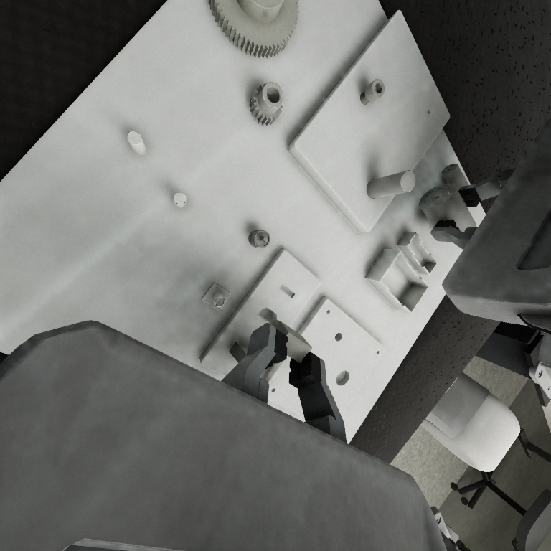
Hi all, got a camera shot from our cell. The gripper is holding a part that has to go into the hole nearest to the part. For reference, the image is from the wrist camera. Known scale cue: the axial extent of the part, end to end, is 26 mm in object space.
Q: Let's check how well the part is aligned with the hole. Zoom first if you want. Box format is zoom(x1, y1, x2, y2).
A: zoom(220, 250, 320, 350)
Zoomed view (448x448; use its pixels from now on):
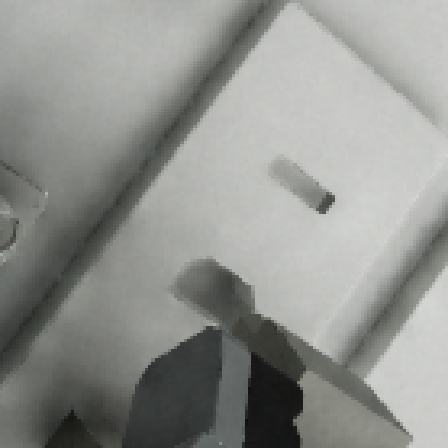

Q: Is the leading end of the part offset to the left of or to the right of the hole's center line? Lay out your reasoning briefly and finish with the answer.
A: Leading end at [271, 350], hole at [216, 293]
Gap along the axis ≈ 36.8 mm
Pushed straight in, it lands at [194, 277]
Its miss has a component of 21.9 px to the left
Scale that way ≈ 4.95 px/mm
Offset = 21.9 / 4.95 = 4.4 mm
So: left

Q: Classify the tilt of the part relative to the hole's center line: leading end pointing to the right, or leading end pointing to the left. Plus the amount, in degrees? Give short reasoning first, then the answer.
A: Leading end at [271, 350]
20 mm back along its center line: [317, 416]
If it were straight, that would be at [327, 404]
The difference has a component of 9.7 px to the left
At about 6.52 px/mm, that's 9.7 / 6.52 = 1.5 mm
Its back end leans asin(1.5 / 20) = 4° that way, so its leading end points to the right
So: 4 degrees right

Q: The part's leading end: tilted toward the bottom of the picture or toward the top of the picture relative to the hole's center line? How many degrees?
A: 4 degrees up

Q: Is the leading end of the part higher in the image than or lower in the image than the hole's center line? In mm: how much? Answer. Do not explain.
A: 3.8 mm higher

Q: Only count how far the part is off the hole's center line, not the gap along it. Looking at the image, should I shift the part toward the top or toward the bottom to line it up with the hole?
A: Shift it toward the bottom of the image.

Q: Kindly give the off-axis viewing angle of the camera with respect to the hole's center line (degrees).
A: 29

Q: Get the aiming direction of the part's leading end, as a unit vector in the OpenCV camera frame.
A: [-0.31, -0.25, 0.92]

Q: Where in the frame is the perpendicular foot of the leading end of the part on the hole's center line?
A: [296, 368]

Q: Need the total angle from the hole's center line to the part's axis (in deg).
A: 6
